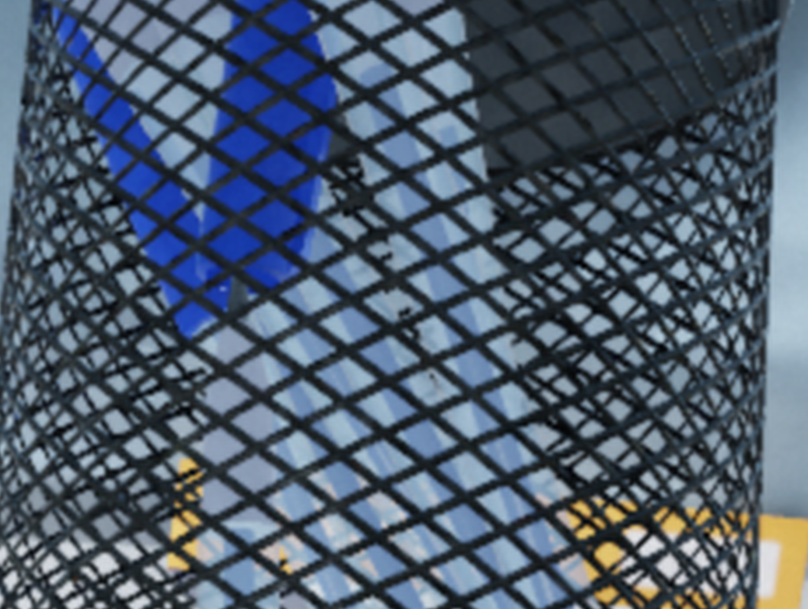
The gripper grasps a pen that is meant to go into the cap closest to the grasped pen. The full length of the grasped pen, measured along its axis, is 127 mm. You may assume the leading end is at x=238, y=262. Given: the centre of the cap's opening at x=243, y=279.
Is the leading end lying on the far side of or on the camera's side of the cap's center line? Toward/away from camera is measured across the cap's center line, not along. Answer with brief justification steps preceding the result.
Leading end at x=238, y=262, cap at x=243, y=279
Gap along the axis ≈ 1.7 mm
Pushed straight in, it lands at x=241, y=243
Its miss has a component of 35.7 px towards the camera
Scale that way ≈ 3.81 px/mm
Offset = 35.7 / 3.81 = 9.4 mm
Final answer: camera's side
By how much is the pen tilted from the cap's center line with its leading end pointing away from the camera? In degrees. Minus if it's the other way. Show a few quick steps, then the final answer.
Leading end at x=238, y=262
10 mm back along its center line: x=238, y=369
If it were straight, that would be at x=223, y=371
The difference has a component of 2.0 px towards the camera
At about 3.2 px/mm, that's 2.0 / 3.2 = 0.6 mm
Its back end leans asin(0.6 / 10) = 3° that way, so its leading end points away from the camera
Final answer: 3
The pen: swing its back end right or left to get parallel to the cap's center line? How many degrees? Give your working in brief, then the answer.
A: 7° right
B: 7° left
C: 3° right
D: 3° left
Leading end at x=238, y=262
10 mm back along its center line: x=238, y=369
If it were straight, that would be at x=223, y=371
The difference has a component of 14.3 px right
At about 10.86 px/mm, that's 14.3 / 10.86 = 1.3 mm
Its back end leans asin(1.3 / 10) = 7° that way, so its leading end points left
Final answer: B
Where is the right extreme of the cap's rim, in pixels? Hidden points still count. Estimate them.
x=281, y=285
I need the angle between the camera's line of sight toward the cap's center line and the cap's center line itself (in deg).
71
